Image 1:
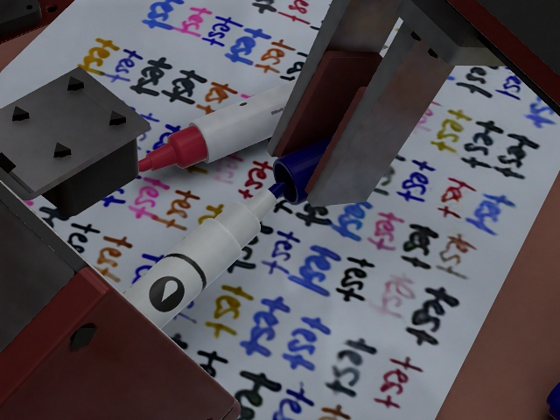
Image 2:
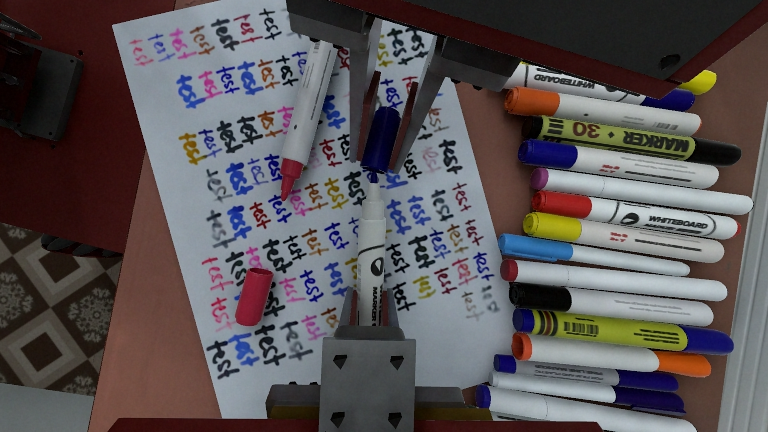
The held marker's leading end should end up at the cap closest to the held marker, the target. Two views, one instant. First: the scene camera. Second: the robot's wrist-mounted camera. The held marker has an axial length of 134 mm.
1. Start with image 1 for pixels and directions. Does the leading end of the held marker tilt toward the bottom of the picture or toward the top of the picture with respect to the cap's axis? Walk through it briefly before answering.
Leading end at [285, 182]
50 mm back along its center line: [171, 284]
If it were straight, that would be at [146, 244]
The difference has a component of 47.3 px toward the bottom of the picture
At about 3.26 px/mm, that's 47.3 / 3.26 = 14.5 mm
Its tail end leans asin(14.5 / 50) = 17° that way, so its leading end points toward the top of the picture
=> Up
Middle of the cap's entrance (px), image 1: [285, 182]
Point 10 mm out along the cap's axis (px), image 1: [258, 194]
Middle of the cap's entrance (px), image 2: [373, 170]
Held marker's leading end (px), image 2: [374, 170]
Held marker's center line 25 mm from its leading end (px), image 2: [372, 214]
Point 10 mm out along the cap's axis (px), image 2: [368, 187]
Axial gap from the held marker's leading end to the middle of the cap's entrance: 0.3 mm
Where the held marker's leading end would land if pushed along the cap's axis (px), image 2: [374, 170]
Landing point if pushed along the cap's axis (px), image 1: [286, 182]
